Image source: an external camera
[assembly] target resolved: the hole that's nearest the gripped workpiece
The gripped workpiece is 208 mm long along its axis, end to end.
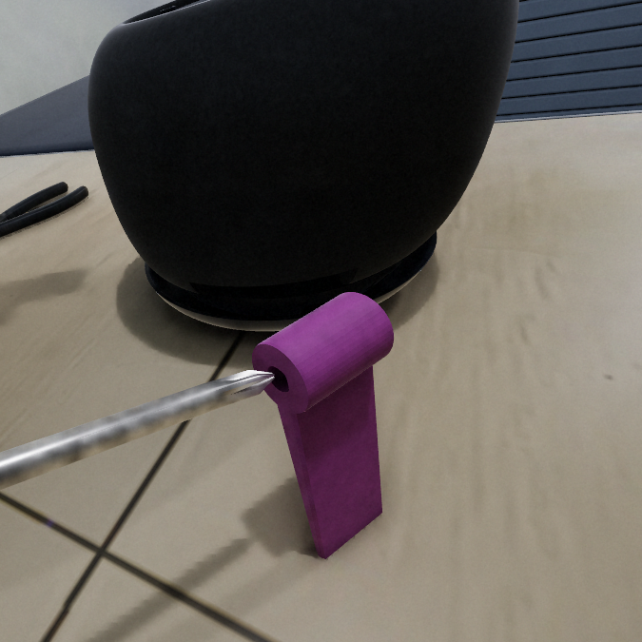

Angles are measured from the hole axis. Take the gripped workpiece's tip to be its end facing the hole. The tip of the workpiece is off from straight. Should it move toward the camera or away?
toward
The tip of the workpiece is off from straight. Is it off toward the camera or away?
away
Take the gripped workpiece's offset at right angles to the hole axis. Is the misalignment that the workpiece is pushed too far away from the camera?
No
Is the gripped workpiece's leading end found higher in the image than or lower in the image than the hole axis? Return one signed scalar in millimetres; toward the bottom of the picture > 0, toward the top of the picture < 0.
-1.3
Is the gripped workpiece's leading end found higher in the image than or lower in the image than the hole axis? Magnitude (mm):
1.3 mm higher
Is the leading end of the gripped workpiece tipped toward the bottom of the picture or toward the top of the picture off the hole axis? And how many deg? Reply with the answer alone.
10° down
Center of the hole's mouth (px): [278, 379]
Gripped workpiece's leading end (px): [272, 375]
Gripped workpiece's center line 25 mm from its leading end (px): [168, 412]
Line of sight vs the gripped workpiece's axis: 52°
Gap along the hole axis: 1.1 mm
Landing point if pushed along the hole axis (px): [276, 373]
